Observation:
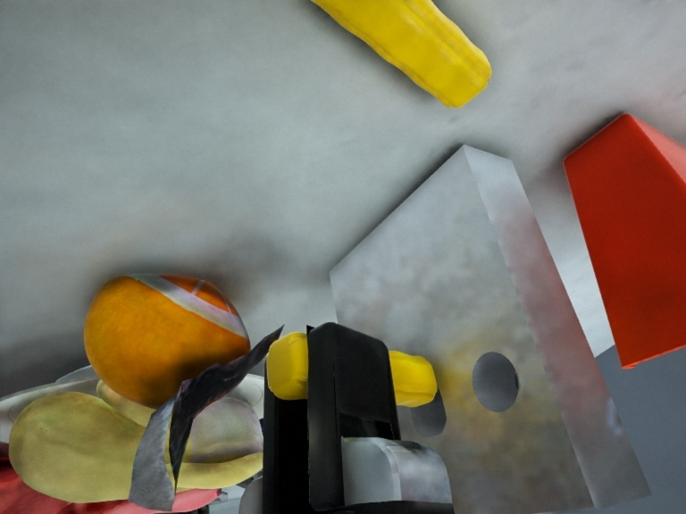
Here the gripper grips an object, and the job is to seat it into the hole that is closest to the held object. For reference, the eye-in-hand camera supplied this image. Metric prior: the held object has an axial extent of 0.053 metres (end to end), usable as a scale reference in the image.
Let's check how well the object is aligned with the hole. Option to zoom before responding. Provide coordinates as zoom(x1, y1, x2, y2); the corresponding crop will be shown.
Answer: zoom(310, 280, 500, 470)
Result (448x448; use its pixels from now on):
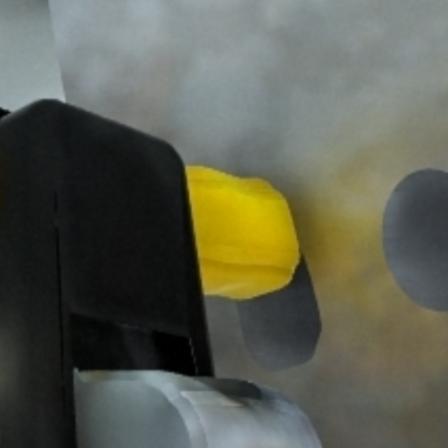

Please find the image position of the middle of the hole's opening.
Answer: [274, 301]

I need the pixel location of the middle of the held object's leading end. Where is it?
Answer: [261, 240]

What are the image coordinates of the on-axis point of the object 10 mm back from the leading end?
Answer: [212, 233]

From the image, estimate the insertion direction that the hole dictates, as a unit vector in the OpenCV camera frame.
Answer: [0.85, 0.12, 0.51]

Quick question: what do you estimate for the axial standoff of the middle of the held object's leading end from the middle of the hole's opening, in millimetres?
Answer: 1.8

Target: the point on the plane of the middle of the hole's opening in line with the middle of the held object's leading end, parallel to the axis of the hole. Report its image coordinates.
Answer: [272, 239]

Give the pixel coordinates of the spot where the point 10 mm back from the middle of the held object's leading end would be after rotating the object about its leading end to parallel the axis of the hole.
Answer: [197, 241]

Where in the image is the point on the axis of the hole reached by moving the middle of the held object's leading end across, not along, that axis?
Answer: [263, 302]

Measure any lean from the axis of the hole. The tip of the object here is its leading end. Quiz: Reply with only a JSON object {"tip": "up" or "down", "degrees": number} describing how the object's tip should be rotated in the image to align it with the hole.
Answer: {"tip": "up", "degrees": 4.7}

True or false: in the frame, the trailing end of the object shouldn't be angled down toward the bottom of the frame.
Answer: False

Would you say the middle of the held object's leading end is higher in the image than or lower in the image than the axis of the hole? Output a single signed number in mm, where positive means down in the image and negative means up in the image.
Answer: -7.4

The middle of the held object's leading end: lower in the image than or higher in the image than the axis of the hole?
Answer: Higher

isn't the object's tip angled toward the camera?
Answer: no

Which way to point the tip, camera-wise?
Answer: Toward the camera.

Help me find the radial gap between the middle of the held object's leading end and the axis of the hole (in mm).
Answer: 7.4
